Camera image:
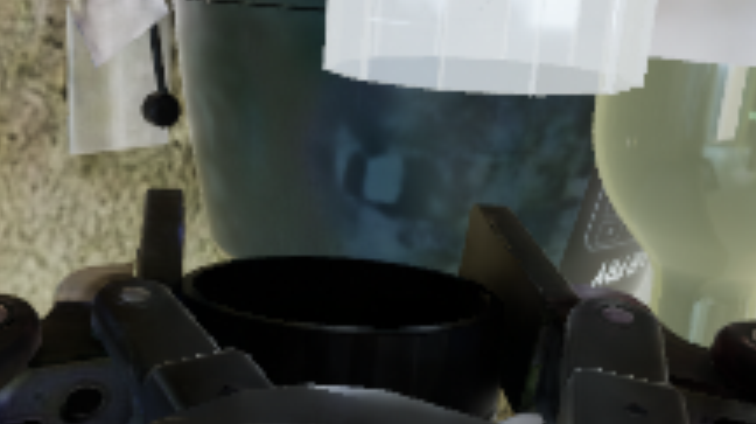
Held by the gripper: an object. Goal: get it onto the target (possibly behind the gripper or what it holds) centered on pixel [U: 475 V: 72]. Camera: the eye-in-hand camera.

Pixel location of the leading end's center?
[338, 286]

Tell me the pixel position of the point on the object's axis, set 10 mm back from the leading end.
[335, 343]

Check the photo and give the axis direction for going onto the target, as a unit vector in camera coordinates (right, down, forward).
[0.02, -0.97, -0.26]

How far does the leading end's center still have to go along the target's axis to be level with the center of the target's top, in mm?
37.5 mm

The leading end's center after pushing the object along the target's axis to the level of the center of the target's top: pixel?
[352, 68]

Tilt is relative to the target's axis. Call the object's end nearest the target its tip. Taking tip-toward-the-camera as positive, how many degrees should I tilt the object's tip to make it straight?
7 degrees

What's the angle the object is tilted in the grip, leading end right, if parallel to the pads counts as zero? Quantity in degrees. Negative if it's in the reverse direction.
0

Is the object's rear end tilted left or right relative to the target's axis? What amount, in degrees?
1° right

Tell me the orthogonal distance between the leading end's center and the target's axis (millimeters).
19.8
